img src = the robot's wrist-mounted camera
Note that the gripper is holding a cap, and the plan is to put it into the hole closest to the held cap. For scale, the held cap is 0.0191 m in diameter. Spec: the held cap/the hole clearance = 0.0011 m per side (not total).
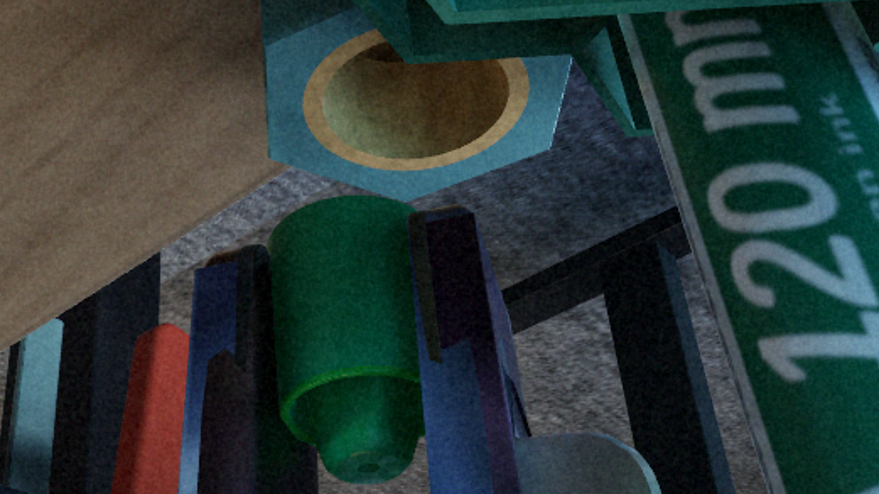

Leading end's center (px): x=351, y=245
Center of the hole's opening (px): x=415, y=101
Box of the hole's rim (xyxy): [322, 35, 508, 158]
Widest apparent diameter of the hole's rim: 187 px
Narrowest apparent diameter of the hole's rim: 121 px
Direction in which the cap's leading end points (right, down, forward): [-0.05, -0.77, 0.64]
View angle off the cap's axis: 55°
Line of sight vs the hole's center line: 49°
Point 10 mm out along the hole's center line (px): x=425, y=170
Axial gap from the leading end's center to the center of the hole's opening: 13.6 mm

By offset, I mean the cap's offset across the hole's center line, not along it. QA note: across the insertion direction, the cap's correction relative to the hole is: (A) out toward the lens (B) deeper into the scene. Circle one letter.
A

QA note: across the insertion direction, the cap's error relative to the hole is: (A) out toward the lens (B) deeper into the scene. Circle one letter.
B

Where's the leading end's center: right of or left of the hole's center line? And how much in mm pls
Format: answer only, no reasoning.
Left, 8.9 mm

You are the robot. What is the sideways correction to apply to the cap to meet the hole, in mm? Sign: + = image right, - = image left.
+8.9 mm

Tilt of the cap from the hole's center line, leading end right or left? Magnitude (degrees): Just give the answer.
0°

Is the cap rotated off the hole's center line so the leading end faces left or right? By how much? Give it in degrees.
0°

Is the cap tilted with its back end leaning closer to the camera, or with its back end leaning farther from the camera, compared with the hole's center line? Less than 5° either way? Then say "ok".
ok
